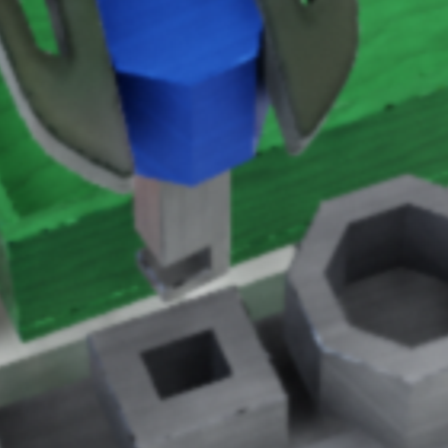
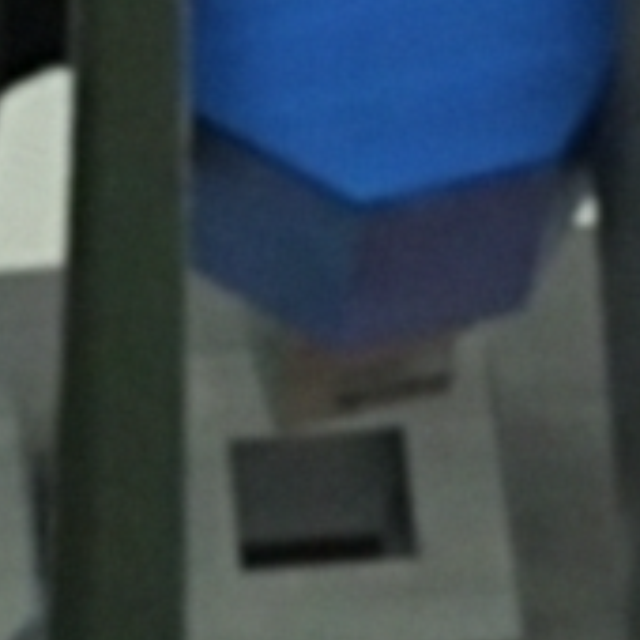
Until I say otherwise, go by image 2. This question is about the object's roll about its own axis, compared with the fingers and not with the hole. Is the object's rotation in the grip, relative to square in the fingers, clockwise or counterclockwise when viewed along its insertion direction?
Counterclockwise

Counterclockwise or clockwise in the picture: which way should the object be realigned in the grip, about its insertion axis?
clockwise

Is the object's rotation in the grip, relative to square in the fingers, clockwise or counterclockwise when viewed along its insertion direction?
Counterclockwise

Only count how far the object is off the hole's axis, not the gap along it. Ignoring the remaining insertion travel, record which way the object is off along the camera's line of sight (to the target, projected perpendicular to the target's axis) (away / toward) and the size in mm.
Away, 0.7 mm

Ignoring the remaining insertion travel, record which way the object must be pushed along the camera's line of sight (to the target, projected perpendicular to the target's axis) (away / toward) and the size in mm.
Toward, 0.7 mm

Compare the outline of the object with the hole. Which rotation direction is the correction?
Clockwise

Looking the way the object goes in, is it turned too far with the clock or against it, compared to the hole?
Against it

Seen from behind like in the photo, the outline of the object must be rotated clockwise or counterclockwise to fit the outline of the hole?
clockwise
